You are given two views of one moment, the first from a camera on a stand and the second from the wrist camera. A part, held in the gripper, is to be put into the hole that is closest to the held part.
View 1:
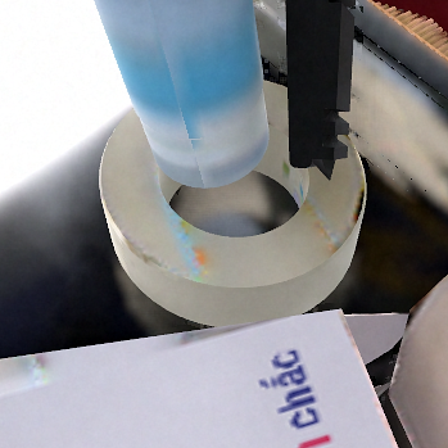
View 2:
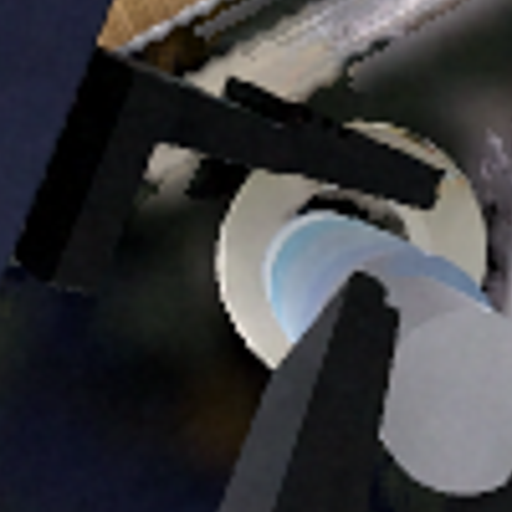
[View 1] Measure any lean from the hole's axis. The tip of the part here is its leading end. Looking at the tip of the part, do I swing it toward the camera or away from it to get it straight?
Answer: Toward
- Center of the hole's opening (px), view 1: (234,174)
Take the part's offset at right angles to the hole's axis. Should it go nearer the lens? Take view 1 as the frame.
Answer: Yes
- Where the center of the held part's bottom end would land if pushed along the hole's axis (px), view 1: (211,148)
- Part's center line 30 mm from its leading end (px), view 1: (180,18)
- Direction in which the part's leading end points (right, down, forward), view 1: [0.05, 0.41, 0.91]
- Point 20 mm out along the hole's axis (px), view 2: (376,255)
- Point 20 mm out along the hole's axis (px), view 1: (232,99)
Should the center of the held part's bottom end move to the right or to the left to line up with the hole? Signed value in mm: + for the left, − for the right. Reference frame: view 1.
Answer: -4
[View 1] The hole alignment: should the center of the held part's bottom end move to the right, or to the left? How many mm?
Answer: Right, 4 mm
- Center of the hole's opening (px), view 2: (355,256)
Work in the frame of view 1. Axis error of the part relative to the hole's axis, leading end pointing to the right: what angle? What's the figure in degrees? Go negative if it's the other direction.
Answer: 7
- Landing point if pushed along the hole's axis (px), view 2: (320,272)
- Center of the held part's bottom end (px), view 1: (210,138)
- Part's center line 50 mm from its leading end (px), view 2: (382,326)
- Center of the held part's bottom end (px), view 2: (322,272)
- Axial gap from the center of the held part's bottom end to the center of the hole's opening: 3 mm
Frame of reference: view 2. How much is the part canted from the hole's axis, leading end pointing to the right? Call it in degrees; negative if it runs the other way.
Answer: -1
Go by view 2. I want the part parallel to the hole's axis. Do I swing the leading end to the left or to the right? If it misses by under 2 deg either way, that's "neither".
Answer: neither
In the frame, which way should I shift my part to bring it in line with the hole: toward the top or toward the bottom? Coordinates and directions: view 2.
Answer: top
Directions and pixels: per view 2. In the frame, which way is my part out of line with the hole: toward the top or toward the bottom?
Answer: bottom
